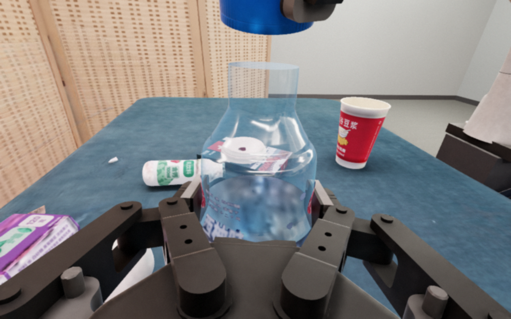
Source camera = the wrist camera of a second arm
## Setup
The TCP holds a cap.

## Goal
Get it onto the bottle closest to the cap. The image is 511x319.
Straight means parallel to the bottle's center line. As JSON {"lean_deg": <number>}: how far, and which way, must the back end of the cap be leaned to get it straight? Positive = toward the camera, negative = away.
{"lean_deg": -19}
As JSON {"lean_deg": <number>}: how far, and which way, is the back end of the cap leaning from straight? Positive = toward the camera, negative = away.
{"lean_deg": 19}
